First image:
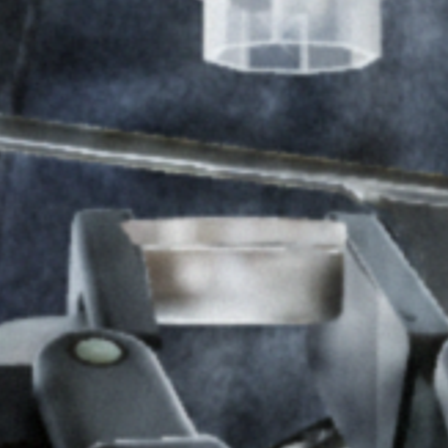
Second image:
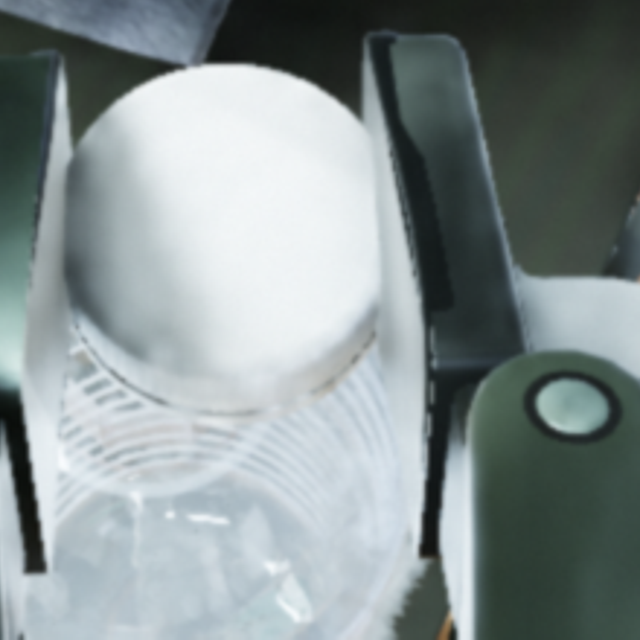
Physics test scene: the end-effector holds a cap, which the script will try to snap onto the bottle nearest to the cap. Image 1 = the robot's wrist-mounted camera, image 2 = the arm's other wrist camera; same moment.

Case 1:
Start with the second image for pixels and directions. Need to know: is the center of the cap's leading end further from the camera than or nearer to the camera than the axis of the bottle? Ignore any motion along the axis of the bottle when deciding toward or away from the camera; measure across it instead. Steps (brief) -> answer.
The second image: leading end at (228, 266), bottle at (143, 317)
The first image: leading end at (231, 224), bottle at (291, 57)
Let g be the gap along the axis, d the offset away from the second image's camera, and s the offset to the right in the second image
s ≈ 8.1 mm
In the second image it looks 3.4 mm out along the axis: 0.35 g + 0.94 d - 0.07 s = 3.4
In the first image it looks 20.6 mm out along the axis: 0.98 g + 0.18 d - 0.04 s = 20.6
Solving: g = 22.1 mm, d = -4.0 mm
Answer: Nearer
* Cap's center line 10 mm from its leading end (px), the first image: (230, 305)
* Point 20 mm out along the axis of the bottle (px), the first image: (289, 212)
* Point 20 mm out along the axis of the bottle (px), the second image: (133, 239)
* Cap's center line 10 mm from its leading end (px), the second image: (226, 220)
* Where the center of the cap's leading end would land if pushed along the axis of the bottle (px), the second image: (228, 350)
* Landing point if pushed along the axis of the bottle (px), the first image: (233, 49)
